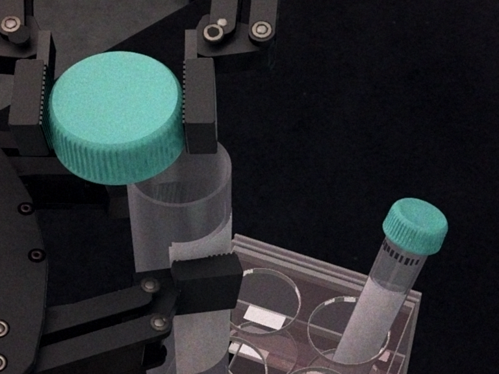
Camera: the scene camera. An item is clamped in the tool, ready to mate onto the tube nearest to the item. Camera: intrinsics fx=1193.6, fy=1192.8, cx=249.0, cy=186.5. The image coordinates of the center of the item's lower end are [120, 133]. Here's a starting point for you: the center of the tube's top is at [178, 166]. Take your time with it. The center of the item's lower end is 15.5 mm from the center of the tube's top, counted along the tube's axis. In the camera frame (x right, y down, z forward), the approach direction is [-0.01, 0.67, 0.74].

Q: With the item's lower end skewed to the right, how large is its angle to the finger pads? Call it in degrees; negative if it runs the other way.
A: -1
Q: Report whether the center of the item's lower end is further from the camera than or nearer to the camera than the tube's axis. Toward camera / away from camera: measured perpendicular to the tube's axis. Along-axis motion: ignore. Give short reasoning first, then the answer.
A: Lower end at [120, 133], tube at [178, 166]
Gap along the axis ≈ 15.5 mm
Pushed straight on, it lands at [124, 174]
Its miss has a component of 3.1 px nearer to the camera
Scale that way ≈ 2.78 px/mm
Offset = 3.1 / 2.78 = 1.1 mm
=> Nearer
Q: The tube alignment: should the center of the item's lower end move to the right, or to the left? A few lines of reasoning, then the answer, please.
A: Lower end at [120, 133], tube at [178, 166]
Gap along the axis ≈ 15.5 mm
Pushed straight on, it lands at [124, 174]
Its miss has a component of 54.4 px to the left
Scale that way ≈ 3.8 px/mm
Offset = 54.4 / 3.8 = 14.3 mm
=> Right
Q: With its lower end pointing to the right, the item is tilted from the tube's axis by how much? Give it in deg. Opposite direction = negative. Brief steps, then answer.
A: Lower end at [120, 133]
10 mm back along its center line: [116, 106]
If it were straight, that would be at [117, 104]
The difference has a component of 0.8 px to the left
At about 4.07 px/mm, that's 0.8 / 4.07 = 0.2 mm
Its upper end leans asin(0.2 / 10) = 1° that way, so its lower end points to the right
=> 1
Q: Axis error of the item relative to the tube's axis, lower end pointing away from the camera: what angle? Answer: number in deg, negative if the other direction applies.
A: 3
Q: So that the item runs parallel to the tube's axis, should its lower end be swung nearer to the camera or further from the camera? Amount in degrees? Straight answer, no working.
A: Nearer, 3 deg
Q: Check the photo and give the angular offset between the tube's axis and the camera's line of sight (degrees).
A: 43 deg
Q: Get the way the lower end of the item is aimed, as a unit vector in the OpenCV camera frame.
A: [0.01, 0.62, 0.78]
